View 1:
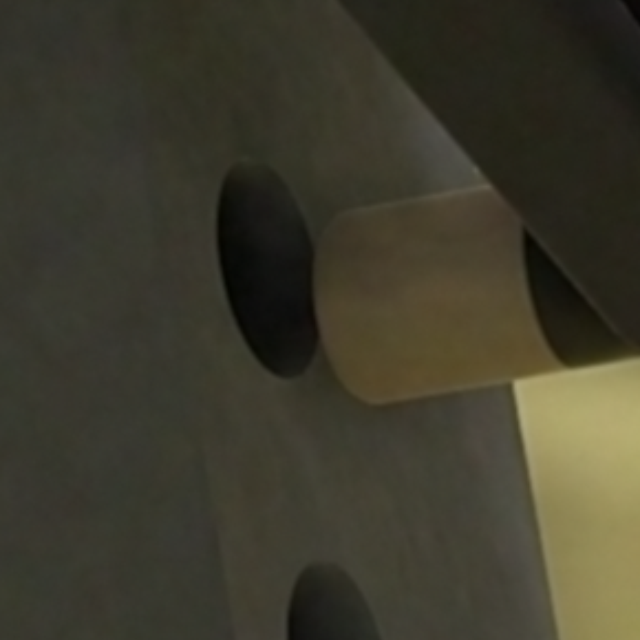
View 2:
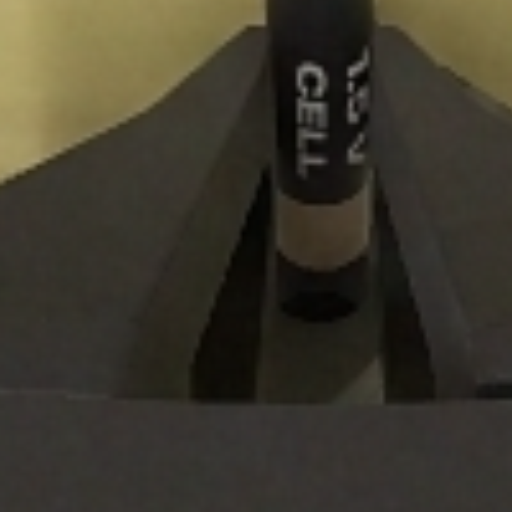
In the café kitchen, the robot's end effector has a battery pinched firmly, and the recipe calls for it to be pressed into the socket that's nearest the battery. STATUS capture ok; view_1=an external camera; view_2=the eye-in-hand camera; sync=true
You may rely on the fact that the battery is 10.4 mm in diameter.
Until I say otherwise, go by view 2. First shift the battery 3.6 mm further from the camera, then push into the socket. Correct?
Not yet. That move goes the wrong way. Tilt the battery's back end 3° nearer to the camera, pivoting on its leading end. Move the battery 3.6 mm nearer to the camera. Then push it straight in.
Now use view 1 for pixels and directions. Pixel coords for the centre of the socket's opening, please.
(269, 268)
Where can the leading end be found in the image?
(350, 309)
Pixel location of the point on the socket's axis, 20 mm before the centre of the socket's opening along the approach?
(609, 192)
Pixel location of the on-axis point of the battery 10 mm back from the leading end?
(523, 279)
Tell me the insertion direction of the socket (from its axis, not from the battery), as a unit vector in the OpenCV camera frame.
[-0.91, 0.23, 0.36]
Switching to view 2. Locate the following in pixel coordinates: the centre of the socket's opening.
(318, 277)
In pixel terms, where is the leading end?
(321, 235)
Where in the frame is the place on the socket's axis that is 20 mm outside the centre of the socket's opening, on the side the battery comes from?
(318, 174)
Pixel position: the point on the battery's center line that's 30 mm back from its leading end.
(320, 51)
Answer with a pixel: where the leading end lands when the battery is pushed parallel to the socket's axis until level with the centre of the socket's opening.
(321, 250)
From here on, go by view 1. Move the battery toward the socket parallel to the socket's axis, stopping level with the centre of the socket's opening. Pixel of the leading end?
(296, 321)
